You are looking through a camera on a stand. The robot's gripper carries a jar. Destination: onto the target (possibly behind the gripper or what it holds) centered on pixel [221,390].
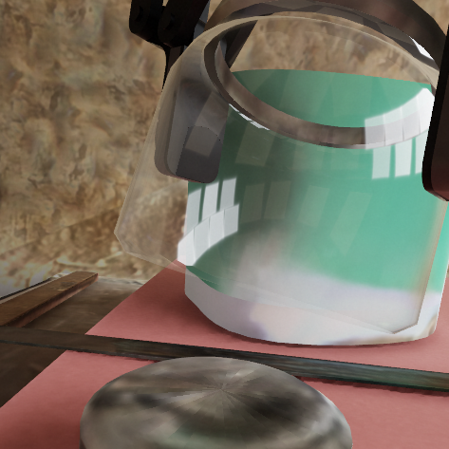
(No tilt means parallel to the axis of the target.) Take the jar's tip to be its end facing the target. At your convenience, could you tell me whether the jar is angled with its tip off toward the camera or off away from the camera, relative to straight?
Toward

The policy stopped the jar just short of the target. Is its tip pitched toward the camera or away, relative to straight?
Its tip is pitched toward the camera.

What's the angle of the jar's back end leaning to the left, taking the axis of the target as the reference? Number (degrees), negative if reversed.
-11

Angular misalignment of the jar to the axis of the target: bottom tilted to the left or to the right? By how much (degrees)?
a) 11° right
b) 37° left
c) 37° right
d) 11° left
d

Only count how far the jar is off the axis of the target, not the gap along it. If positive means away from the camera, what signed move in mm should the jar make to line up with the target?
+1.2 mm

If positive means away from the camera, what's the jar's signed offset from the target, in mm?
-1.2 mm

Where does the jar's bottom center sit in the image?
x=256, y=293

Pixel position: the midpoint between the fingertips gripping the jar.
x=284, y=190

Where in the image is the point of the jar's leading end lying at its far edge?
x=248, y=294

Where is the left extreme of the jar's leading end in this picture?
x=125, y=253

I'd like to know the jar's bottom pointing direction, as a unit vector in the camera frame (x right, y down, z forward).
[-0.29, 0.95, -0.10]

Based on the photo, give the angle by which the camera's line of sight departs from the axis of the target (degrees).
64°

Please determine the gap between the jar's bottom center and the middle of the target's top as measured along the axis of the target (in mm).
27.7 mm

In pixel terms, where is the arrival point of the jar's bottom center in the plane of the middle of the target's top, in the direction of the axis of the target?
x=246, y=395

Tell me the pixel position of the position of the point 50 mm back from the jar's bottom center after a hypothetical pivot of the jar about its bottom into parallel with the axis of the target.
x=277, y=90

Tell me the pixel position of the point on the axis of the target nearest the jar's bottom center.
x=230, y=289
